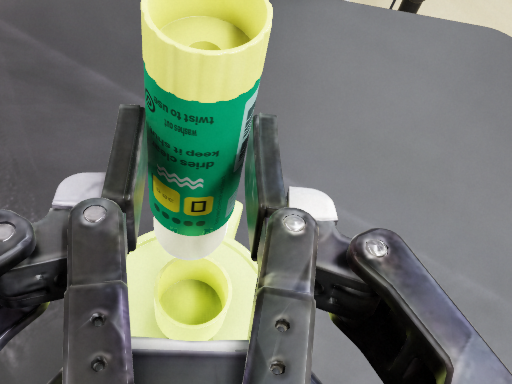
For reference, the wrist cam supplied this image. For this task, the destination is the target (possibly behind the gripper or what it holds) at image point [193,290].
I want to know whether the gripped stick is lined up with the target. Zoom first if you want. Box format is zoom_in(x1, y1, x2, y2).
zoom_in(30, 74, 340, 384)
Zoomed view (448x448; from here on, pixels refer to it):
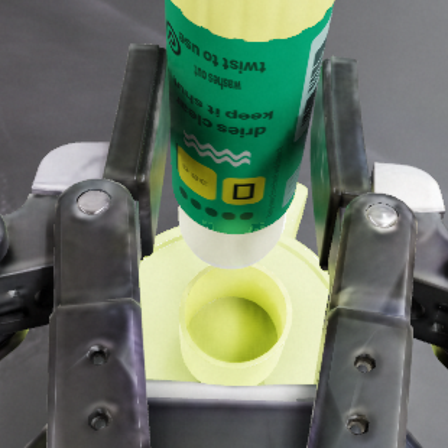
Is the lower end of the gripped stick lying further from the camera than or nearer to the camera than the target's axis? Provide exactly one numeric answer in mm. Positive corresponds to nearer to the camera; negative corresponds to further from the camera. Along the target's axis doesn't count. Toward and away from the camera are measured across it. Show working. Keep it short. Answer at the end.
Lower end at (230, 227), target at (236, 312)
Gap along the axis ≈ 15.0 mm
Pushed straight in, it lands at (229, 249)
Its miss has a component of 62.4 px further from the camera
Scale that way ≈ 3.45 px/mm
Offset = 62.4 / 3.45 = 18.1 mm
=> -18.1
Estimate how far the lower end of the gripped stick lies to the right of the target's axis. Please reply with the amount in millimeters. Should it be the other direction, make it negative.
-3.8
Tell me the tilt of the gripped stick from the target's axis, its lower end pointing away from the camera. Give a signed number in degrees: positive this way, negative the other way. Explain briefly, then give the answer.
If it were straight, the gripped stick would be seen about 23° from end-on
It's seen about 28° from end-on
Its top leans 28 - 23 = 5° further from the camera, so its lower end points nearer to the camera
=> -5
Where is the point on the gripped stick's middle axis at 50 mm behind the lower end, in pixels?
(239, 119)
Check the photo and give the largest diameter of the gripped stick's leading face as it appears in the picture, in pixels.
94 px
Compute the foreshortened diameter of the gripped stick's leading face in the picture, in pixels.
83 px
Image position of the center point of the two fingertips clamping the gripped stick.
(243, 88)
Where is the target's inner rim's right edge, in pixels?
(287, 317)
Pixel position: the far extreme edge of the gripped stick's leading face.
(235, 187)
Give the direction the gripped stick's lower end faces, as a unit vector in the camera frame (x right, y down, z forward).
[-0.13, 0.52, 0.84]
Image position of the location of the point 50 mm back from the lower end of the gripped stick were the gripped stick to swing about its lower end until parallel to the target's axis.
(239, 135)
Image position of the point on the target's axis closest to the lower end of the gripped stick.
(238, 294)
